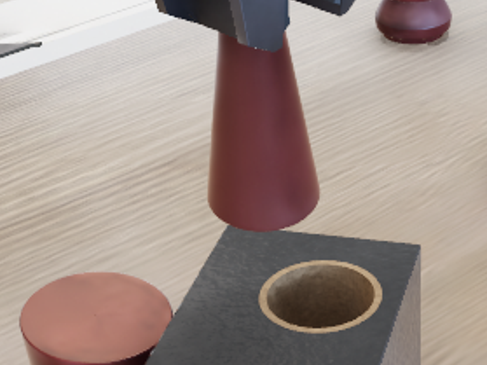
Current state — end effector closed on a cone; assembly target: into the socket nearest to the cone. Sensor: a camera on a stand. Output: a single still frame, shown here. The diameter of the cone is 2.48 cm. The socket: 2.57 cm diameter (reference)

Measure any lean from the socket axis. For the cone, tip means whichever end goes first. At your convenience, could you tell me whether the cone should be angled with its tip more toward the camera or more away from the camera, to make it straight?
Toward
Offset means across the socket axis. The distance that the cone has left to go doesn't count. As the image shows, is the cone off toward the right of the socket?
No
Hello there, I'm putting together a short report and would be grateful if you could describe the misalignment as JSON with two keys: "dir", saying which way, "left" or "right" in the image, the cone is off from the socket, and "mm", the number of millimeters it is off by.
{"dir": "left", "mm": 11}
